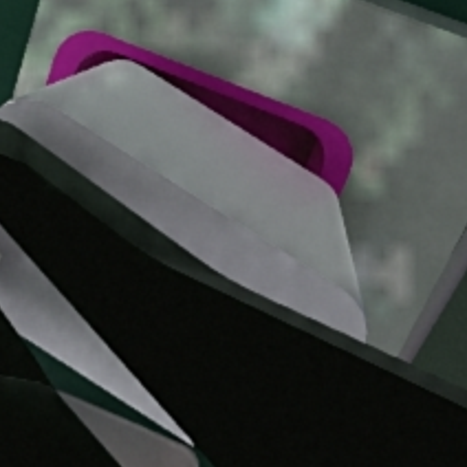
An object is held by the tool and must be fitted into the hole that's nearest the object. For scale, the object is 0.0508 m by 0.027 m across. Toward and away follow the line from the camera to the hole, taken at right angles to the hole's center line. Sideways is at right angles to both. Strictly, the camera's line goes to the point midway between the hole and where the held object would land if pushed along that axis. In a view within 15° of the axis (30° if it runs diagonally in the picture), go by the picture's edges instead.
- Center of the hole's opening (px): x=184, y=153
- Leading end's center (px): x=191, y=184
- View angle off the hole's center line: 19.2°
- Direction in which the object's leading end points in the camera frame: [0.16, -0.20, 0.97]
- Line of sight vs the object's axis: 15.7°
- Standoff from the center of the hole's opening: 13.6 mm
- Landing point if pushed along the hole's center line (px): x=202, y=162
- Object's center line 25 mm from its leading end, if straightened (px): x=162, y=237
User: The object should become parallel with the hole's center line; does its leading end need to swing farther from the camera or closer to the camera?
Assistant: Closer
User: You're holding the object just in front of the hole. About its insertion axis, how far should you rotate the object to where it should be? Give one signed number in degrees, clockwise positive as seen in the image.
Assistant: -11.0°
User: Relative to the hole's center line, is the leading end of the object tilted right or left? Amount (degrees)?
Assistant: 0.2° left
